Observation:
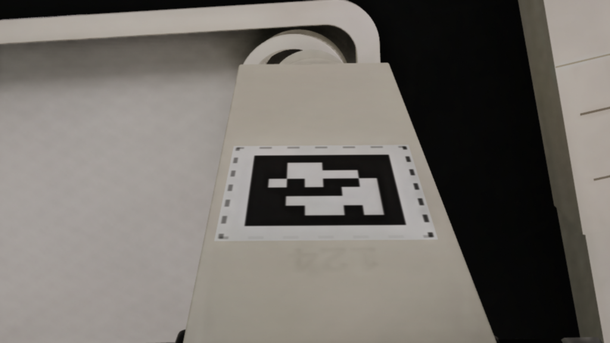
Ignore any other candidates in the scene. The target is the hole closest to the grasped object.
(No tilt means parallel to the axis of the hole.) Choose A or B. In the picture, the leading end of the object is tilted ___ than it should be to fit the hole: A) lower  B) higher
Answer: B
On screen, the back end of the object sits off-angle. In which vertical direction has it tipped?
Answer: Down
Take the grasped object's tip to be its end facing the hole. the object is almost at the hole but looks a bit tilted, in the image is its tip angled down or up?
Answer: its tip is angled up.
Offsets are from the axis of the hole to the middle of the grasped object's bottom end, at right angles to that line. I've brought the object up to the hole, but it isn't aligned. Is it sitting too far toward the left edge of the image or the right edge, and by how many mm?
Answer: The right edge, 7 mm
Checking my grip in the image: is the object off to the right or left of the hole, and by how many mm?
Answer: Right, 7 mm
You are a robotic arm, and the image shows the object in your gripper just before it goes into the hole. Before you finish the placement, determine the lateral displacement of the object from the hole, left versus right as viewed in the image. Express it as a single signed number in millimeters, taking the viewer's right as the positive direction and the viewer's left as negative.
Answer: +7 mm
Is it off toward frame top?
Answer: Yes
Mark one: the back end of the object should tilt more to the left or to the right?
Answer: left
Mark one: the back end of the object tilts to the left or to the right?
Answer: right
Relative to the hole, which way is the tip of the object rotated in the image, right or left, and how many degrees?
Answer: Left, 4 degrees
